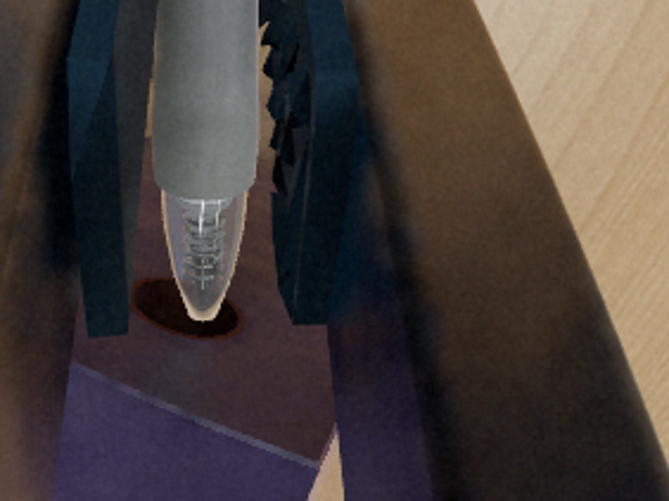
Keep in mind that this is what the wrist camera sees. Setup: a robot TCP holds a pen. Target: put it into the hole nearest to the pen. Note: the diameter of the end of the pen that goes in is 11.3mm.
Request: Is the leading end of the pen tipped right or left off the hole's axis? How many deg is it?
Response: 13.4° right
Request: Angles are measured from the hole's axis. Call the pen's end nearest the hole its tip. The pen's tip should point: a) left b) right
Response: a
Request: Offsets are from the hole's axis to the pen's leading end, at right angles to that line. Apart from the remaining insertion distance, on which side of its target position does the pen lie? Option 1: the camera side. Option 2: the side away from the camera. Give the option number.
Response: 1
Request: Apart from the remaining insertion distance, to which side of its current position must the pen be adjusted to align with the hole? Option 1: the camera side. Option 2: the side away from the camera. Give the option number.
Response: 2
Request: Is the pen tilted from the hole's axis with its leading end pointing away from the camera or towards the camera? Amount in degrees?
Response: 8.0° away
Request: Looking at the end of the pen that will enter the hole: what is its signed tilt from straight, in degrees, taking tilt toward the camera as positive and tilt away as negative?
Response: -8.0°
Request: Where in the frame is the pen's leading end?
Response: (202, 313)
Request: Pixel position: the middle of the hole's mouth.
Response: (185, 307)
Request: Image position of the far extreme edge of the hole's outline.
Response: (193, 284)
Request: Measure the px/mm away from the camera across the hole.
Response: 3.8
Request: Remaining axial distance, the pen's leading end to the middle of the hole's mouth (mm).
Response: 1.8 mm
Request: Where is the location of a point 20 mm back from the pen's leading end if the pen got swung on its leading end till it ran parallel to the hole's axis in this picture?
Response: (250, 156)
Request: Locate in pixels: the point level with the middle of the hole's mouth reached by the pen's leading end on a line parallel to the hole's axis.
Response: (198, 326)
